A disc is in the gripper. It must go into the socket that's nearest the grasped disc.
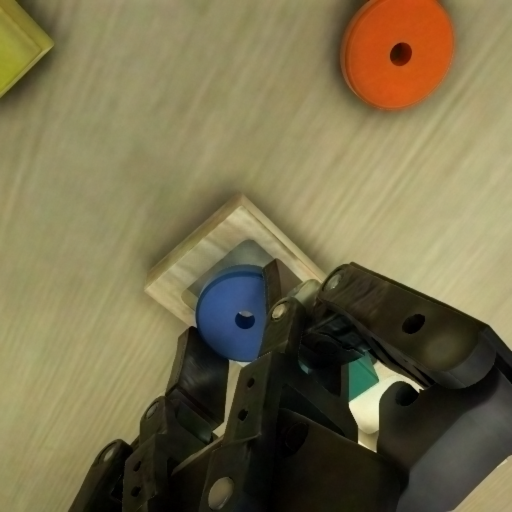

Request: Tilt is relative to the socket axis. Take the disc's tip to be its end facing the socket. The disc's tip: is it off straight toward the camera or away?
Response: Away, by 10.3°.
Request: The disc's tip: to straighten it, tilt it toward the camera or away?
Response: Toward, by 10.3°.
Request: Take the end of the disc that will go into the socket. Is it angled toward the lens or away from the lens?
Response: Away from the lens
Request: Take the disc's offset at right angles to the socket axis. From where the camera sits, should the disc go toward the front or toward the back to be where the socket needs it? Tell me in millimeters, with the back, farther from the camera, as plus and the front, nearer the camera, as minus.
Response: +1.6 mm
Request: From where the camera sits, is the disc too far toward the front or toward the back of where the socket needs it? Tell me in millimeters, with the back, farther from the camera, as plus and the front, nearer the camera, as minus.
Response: -1.6 mm
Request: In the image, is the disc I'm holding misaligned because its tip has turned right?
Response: Yes
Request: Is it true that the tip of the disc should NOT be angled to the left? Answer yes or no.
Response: no
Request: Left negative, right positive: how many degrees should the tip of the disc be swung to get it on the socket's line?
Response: -7.4°
